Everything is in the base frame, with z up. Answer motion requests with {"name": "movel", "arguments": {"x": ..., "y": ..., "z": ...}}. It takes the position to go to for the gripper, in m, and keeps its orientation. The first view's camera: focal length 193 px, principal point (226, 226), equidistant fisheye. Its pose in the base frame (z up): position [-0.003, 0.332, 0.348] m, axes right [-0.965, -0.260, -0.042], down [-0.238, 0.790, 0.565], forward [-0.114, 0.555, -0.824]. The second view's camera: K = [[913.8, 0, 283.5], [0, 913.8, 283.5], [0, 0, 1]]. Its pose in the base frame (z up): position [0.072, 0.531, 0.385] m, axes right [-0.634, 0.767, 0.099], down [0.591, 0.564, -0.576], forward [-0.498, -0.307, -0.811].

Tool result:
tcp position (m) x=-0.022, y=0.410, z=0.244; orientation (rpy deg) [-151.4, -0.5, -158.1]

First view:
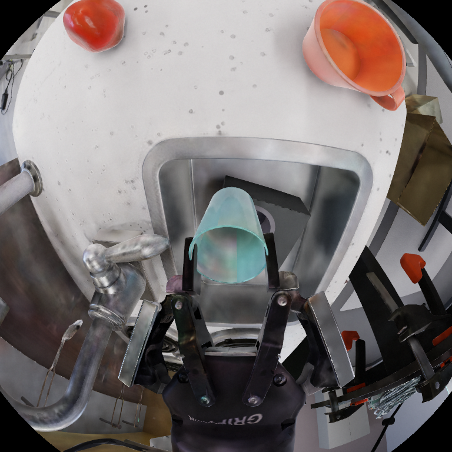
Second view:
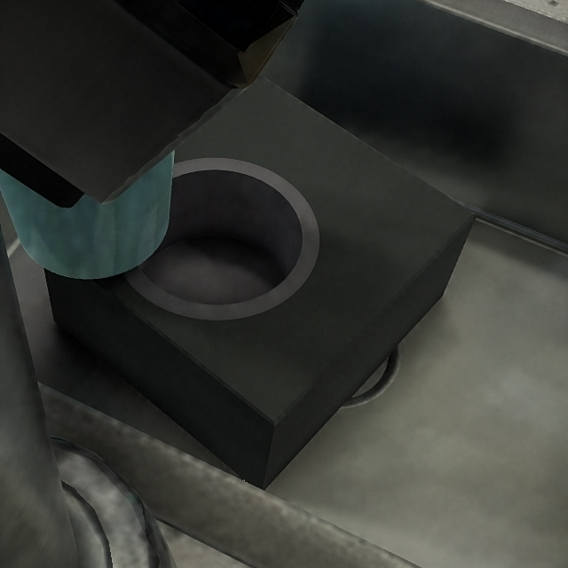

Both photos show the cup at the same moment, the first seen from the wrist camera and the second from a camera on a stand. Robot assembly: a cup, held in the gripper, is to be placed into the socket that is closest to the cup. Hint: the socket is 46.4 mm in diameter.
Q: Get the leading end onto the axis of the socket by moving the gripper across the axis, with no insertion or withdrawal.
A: {"name": "movel", "arguments": {"x": -0.044, "y": 0.433, "z": 0.244}}
